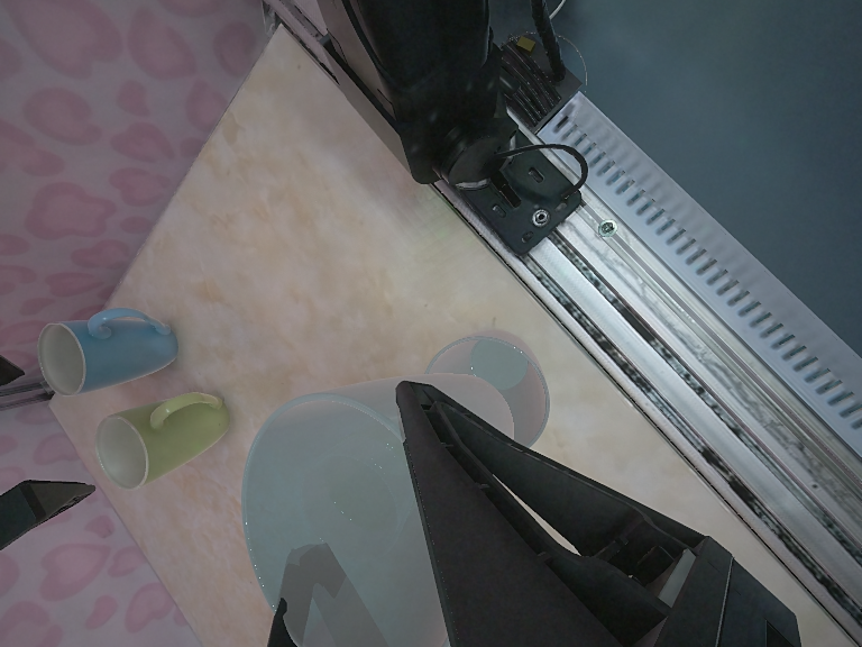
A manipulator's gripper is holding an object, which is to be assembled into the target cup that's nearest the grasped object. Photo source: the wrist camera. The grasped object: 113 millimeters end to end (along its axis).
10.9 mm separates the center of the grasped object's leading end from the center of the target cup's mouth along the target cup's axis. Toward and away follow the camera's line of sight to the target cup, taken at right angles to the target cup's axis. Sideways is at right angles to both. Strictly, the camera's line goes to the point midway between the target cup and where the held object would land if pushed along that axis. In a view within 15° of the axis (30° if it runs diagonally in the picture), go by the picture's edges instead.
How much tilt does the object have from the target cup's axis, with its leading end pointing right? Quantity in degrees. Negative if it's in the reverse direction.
10

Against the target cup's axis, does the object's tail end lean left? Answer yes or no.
Yes

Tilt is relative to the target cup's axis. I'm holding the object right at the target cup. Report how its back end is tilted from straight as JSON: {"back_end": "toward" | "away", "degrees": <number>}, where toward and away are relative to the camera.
{"back_end": "toward", "degrees": 2}

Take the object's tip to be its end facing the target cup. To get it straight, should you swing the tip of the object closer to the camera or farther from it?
closer

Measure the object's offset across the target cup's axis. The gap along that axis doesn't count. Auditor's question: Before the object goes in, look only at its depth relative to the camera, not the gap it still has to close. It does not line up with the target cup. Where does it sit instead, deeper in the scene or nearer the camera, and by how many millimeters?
Deeper in the scene, 12.8 mm

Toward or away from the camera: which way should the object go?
Toward the camera
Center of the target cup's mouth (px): [481, 400]
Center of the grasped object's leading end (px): [465, 421]
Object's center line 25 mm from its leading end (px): [449, 435]
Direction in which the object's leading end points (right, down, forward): [0.43, 0.00, 0.90]
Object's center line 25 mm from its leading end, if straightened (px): [456, 441]
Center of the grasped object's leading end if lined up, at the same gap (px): [478, 406]
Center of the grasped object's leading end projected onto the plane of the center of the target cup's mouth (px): [469, 415]
